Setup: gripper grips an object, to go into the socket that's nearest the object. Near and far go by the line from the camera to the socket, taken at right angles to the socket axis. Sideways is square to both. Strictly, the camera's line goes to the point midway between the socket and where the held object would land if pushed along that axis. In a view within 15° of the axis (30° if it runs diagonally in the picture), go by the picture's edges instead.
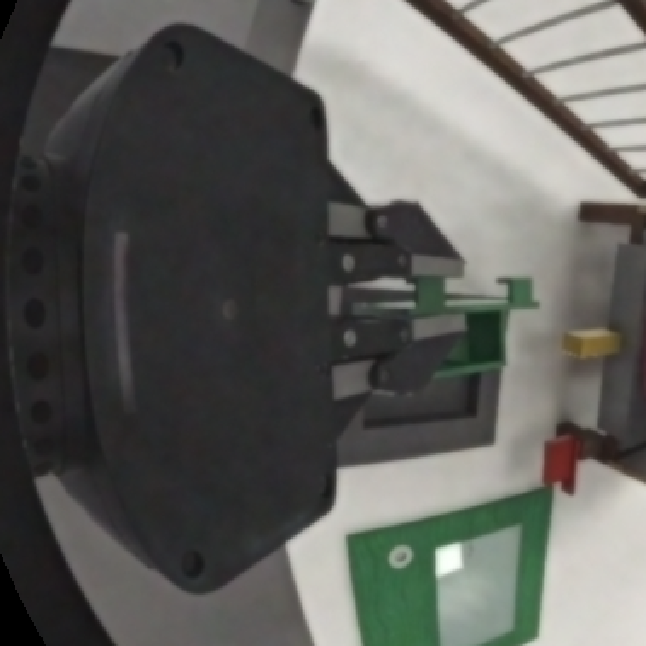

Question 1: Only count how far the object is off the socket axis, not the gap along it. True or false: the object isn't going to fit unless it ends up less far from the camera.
False
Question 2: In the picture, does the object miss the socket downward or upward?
It misses upward in the picture.
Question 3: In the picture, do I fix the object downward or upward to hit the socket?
Fix it downward in the picture.
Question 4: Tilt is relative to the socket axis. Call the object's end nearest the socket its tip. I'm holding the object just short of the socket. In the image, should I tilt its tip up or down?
Up
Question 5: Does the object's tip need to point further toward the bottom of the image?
No
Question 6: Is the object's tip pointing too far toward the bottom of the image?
Yes
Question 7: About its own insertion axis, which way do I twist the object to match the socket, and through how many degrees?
Clockwise, through 5 degrees.
